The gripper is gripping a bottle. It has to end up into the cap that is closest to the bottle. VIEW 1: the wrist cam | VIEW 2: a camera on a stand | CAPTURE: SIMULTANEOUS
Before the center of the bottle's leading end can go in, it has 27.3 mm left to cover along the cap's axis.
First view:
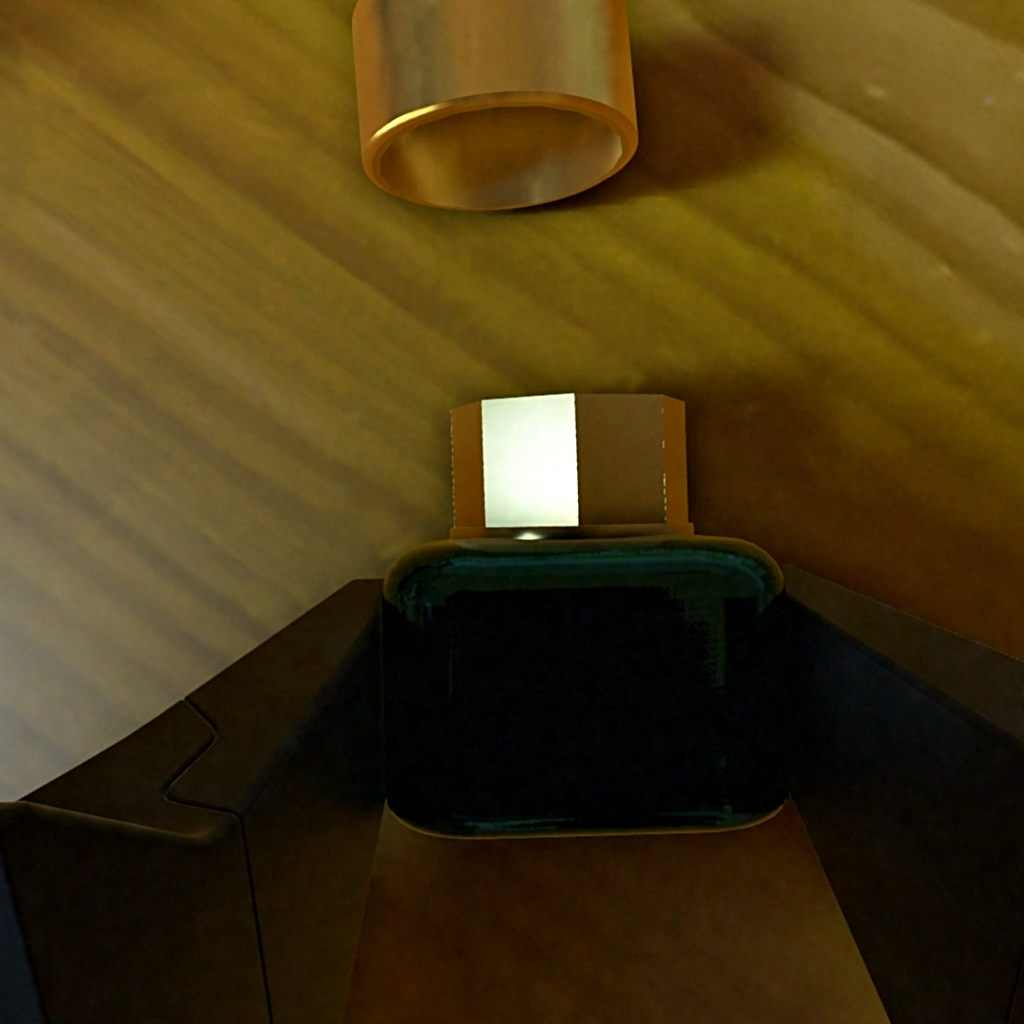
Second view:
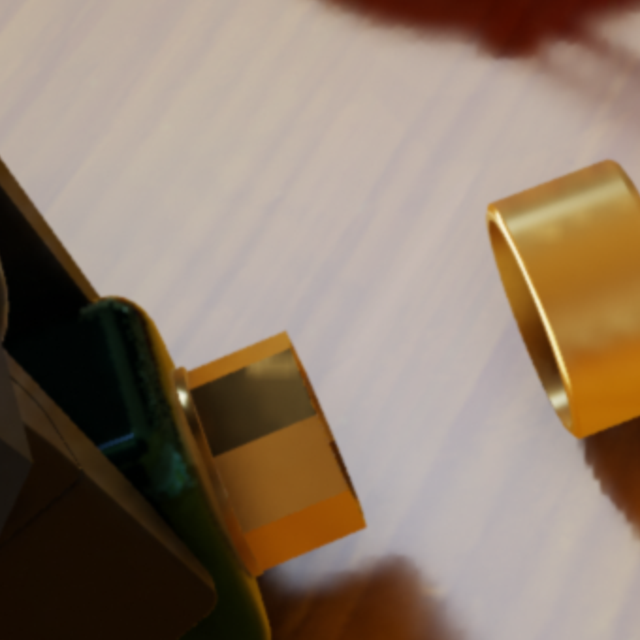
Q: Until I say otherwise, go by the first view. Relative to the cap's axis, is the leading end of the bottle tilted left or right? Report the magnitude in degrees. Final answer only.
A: Right, 4°
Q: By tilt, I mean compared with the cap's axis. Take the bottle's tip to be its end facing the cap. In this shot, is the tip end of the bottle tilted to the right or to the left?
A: It's tilted to the right.
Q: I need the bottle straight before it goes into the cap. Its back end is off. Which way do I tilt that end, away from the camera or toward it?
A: Toward the camera.
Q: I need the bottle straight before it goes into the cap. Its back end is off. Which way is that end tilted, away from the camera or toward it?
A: Away from the camera.
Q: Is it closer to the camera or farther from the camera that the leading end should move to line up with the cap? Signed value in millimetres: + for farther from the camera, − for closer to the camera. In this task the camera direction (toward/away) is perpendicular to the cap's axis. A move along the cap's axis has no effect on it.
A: -0.3
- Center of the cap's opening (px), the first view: [500, 162]
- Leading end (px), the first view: [567, 402]
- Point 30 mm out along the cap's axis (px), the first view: [523, 430]
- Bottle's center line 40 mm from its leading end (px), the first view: [575, 768]
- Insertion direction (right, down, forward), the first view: [-0.08, -0.99, 0.06]
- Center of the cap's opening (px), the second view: [529, 323]
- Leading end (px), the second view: [329, 427]
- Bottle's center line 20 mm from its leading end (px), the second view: [171, 488]
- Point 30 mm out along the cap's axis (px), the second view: [297, 412]
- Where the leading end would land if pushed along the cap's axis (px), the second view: [542, 345]
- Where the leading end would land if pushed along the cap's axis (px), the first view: [546, 159]
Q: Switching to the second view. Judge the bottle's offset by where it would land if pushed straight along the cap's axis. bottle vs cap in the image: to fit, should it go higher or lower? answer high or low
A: high
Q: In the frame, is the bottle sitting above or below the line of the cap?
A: Below
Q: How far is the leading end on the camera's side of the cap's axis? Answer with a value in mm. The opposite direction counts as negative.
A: +4.1
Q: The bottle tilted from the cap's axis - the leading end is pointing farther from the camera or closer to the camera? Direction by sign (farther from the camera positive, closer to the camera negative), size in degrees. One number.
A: -4
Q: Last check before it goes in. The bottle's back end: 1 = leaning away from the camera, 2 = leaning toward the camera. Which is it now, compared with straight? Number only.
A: 1
